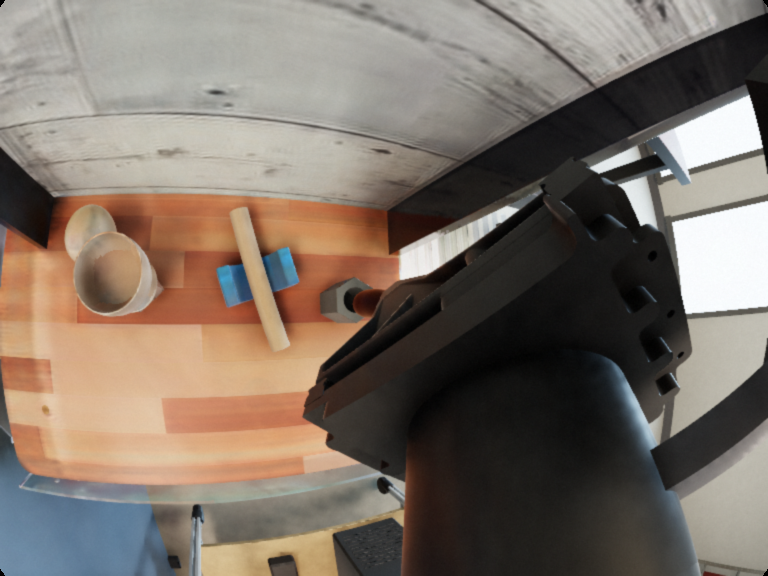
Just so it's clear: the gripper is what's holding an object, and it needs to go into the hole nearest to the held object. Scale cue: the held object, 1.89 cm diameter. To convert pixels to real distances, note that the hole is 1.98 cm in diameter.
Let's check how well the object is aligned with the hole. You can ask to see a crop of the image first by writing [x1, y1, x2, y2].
[290, 260, 390, 360]
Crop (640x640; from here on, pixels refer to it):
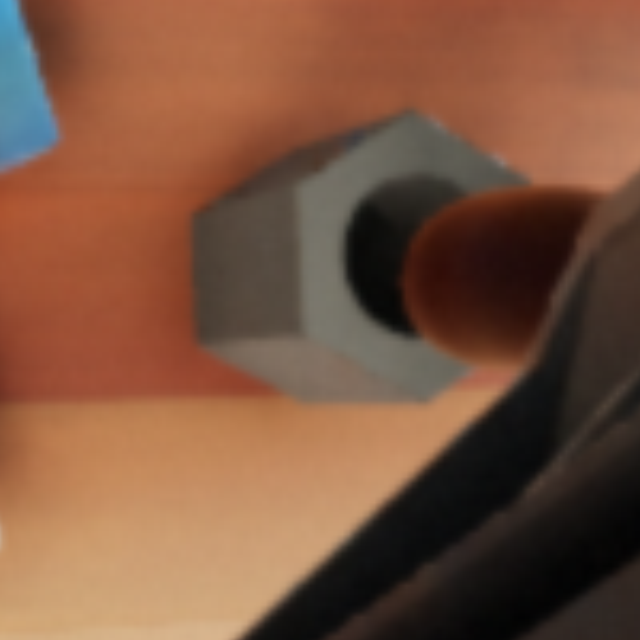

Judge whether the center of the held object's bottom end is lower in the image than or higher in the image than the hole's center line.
lower

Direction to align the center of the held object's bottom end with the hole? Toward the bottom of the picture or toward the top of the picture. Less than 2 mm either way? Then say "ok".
up

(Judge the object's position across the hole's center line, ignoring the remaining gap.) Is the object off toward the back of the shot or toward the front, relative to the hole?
Toward the front

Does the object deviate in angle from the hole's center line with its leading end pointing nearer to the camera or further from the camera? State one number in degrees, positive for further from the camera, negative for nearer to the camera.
2

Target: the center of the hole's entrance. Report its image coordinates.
(420, 255)

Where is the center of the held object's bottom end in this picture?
(474, 282)

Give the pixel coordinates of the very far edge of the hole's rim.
(494, 244)

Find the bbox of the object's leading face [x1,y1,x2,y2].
[398, 202, 547, 362]

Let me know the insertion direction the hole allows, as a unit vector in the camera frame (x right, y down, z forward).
[-0.45, 0.10, 0.88]

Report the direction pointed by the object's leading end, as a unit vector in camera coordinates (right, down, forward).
[-0.43, 0.06, 0.90]

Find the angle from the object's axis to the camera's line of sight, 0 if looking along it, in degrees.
22°

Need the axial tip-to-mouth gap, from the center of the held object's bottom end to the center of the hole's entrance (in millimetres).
25.6 mm

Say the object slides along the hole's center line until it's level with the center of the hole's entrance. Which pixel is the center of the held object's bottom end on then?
(387, 293)

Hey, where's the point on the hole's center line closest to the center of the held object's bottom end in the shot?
(509, 239)
